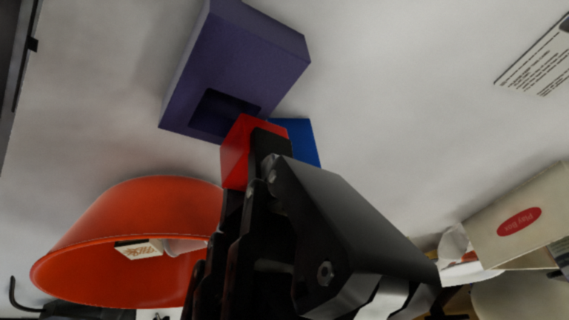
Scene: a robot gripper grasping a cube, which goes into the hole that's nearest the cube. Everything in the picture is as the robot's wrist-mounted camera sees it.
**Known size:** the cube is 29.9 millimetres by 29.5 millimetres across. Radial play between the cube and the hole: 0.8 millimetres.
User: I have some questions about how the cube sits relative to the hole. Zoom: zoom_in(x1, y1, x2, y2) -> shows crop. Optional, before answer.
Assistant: zoom_in(110, 0, 350, 240)
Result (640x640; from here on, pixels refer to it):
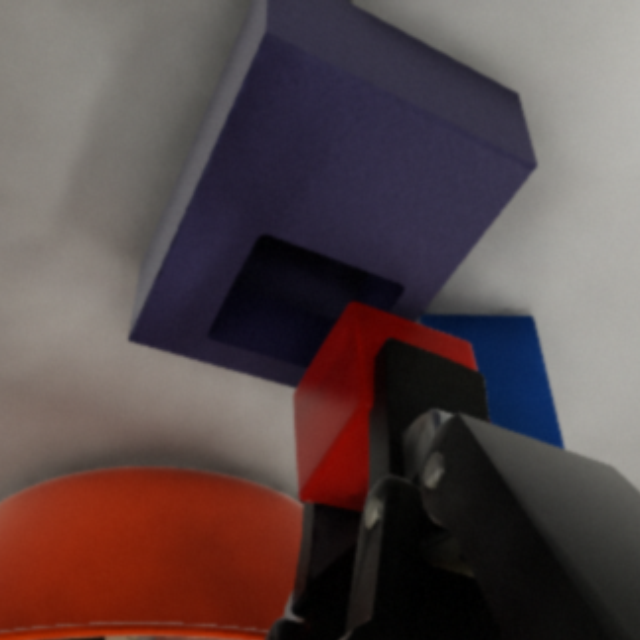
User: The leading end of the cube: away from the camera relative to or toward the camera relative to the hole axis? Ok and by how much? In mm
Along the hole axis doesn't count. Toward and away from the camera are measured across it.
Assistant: Away, 13.0 mm
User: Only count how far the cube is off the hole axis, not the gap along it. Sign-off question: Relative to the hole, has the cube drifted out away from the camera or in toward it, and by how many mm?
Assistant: Out away from the camera, 13.0 mm
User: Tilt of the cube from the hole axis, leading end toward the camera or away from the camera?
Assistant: Away
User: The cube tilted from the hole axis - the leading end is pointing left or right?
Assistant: Left
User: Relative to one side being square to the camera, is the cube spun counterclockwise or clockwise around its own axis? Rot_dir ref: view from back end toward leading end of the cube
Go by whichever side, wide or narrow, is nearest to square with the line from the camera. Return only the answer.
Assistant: Clockwise
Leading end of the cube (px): (380, 367)
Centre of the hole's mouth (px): (304, 312)
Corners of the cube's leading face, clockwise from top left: (350, 296), (473, 340), (405, 427), (289, 394)
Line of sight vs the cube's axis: 44 deg
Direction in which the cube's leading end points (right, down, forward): [-0.17, -0.74, 0.66]
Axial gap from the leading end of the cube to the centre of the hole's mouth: 4.3 mm
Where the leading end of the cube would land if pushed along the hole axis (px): (379, 352)
